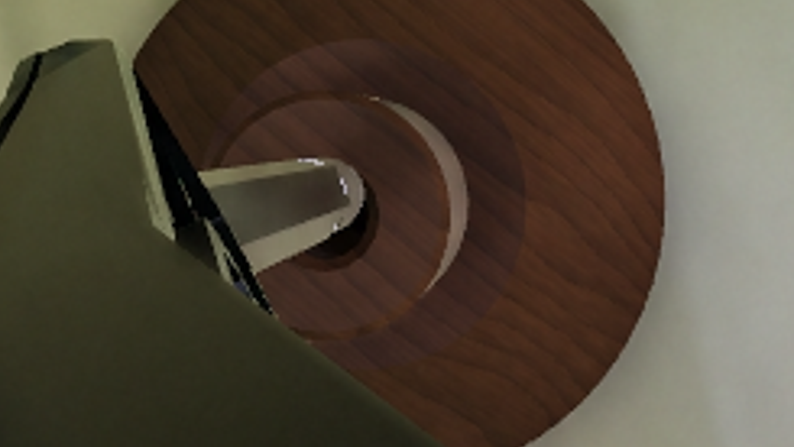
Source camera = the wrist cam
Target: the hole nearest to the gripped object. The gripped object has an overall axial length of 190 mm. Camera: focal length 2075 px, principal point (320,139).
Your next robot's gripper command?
Shift the gripped object 1.0 mm left and 2.4 mm down in the image. Then push it straight in.
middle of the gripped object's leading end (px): (332,193)
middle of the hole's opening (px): (323,215)
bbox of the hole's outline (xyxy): [274, 165, 372, 264]
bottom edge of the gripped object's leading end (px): (332,225)
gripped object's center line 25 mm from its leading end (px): (302,201)
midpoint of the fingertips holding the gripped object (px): (23,203)
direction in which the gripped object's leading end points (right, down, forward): [0.12, -0.01, 0.99]
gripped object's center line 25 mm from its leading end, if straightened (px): (301,199)
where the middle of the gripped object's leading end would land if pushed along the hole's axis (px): (333,192)
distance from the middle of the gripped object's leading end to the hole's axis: 2.6 mm
